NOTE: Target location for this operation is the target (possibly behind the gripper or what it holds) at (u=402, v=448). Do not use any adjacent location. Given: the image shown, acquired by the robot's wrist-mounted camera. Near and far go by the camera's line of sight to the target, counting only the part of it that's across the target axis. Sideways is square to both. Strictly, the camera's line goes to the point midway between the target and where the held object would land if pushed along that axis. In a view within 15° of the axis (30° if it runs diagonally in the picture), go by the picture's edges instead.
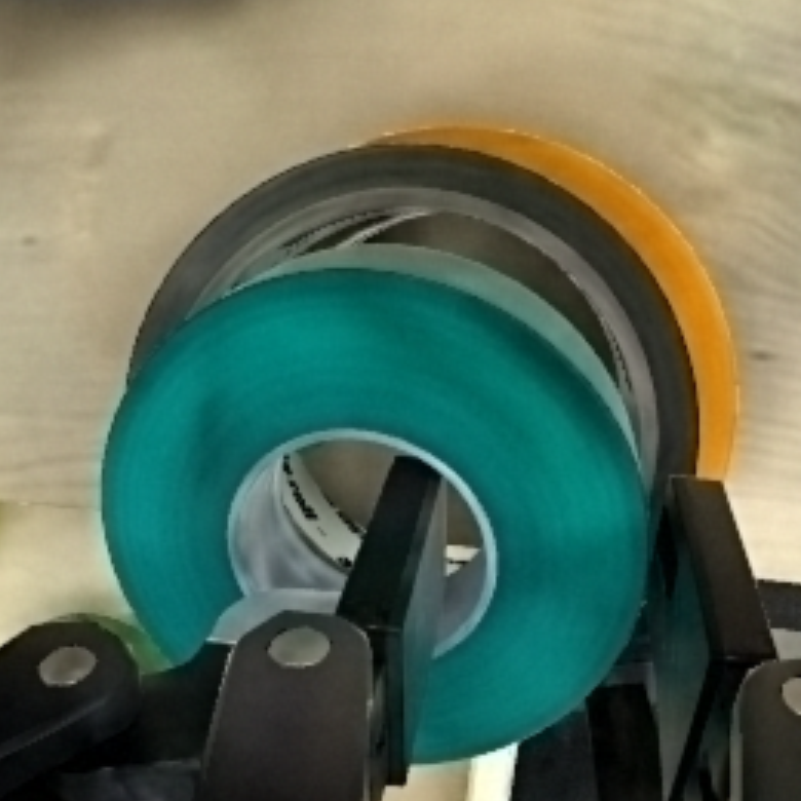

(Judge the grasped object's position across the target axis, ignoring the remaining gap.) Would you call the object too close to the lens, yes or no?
No

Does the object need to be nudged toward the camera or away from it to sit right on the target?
Toward it

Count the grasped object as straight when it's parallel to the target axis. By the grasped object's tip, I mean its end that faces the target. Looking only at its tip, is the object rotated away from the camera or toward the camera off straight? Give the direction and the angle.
Toward the camera, 8°
